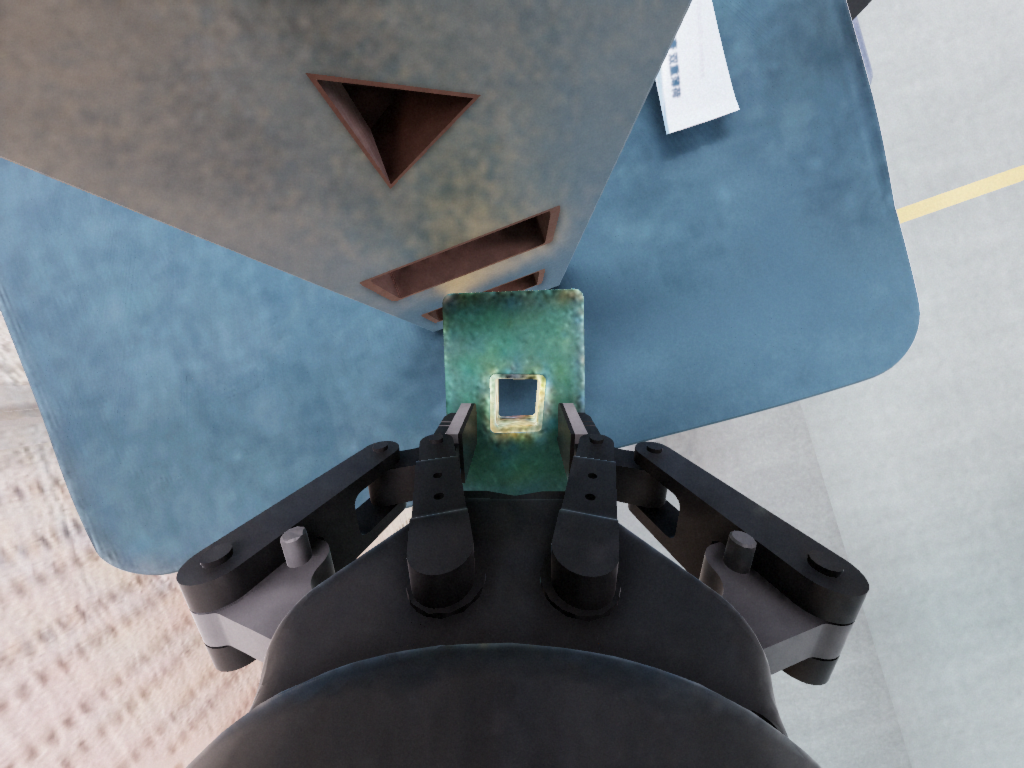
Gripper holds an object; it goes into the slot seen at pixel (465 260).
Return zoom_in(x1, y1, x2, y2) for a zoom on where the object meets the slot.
zoom_in(290, 80, 760, 550)
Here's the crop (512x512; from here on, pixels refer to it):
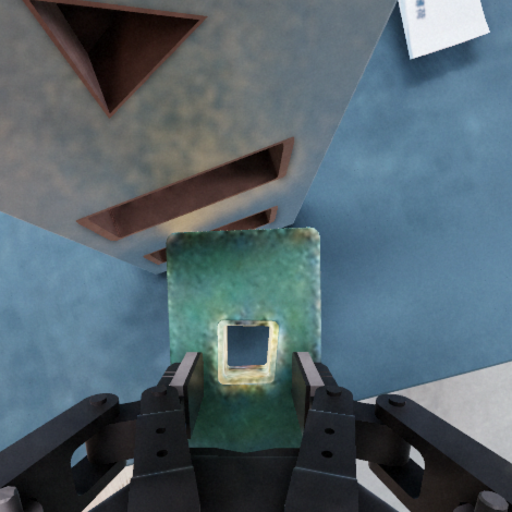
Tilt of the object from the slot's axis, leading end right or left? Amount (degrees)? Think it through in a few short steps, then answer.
Leading end at (243, 232)
50 mm back along its center line: (245, 335)
If it were straight, that would be at (278, 330)
The difference has a component of 32.2 px left
At about 2.02 px/mm, that's 32.2 / 2.02 = 15.9 mm
Its back end leans asin(15.9 / 50) = 19° that way, so its leading end points right
=> Right, 19 degrees
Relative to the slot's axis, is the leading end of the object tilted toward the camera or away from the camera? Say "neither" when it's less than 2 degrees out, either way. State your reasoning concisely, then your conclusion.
If it were straight, the object would be seen about 77° from end-on
It's seen about 82° from end-on
Its back end leans 82 - 77 = 5° away from the camera, so its leading end points toward the camera
=> Toward
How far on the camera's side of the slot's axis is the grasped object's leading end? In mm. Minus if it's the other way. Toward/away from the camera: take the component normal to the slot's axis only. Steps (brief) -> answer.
Leading end at (243, 232), slot at (191, 196)
Gap along the axis ≈ 12.5 mm
Pushed straight in, it lands at (234, 208)
Its miss has a component of 26.3 px away from the camera
Scale that way ≈ 0.79 px/mm
Offset = 26.3 / 0.79 = 33.3 mm
=> -33.3
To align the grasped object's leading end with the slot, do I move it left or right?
Left
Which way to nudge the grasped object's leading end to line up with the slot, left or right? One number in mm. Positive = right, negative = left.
-15.5
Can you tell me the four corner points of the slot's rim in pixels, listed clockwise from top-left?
(85, 218), (284, 141), (277, 178), (119, 238)
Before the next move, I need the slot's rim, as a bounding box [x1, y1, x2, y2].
[85, 141, 284, 238]
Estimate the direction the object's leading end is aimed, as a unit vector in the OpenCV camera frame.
[-0.02, -0.99, -0.14]
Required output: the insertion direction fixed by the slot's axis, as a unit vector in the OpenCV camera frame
[-0.34, -0.94, -0.04]
